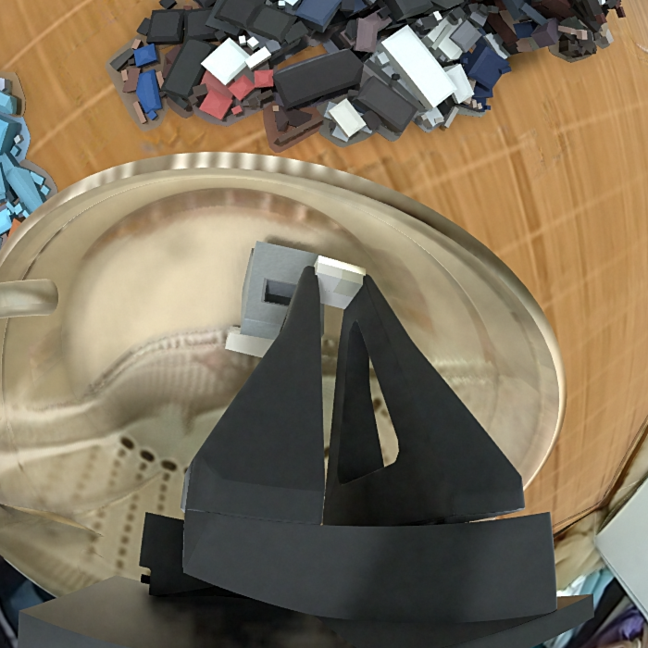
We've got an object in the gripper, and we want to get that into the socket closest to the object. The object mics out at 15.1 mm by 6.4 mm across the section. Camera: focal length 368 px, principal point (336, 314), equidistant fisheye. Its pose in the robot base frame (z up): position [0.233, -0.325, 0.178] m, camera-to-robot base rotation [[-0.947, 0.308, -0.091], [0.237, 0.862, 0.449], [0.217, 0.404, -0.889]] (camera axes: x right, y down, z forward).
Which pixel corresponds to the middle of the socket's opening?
(289, 294)
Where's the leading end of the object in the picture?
(326, 296)
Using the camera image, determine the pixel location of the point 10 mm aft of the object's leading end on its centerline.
(336, 279)
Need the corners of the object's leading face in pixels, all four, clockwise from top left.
(305, 282), (348, 293), (347, 309), (302, 298)
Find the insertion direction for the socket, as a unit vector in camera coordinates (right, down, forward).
[-0.35, 0.50, 0.80]
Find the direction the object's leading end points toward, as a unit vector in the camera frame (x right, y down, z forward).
[-0.33, 0.46, 0.82]
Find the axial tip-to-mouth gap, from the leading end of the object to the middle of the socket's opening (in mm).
21.9
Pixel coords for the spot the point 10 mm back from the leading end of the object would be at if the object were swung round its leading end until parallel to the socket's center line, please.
(336, 278)
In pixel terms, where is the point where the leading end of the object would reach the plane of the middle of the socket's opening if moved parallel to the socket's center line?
(307, 327)
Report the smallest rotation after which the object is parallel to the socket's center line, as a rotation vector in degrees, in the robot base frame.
[2, -2, -1]
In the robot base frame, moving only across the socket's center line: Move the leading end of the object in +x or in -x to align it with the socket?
+x
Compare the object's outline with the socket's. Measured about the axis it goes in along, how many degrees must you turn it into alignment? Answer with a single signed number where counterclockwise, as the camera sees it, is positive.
+4 degrees
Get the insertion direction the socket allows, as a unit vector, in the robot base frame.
[0.41, 0.70, -0.58]
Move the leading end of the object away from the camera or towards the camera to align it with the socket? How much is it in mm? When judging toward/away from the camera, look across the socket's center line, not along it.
9.6 mm away
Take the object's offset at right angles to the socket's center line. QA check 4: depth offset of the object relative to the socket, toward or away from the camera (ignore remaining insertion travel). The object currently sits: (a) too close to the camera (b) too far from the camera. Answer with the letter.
a
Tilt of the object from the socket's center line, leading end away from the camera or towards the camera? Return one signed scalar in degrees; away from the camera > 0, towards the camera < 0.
3
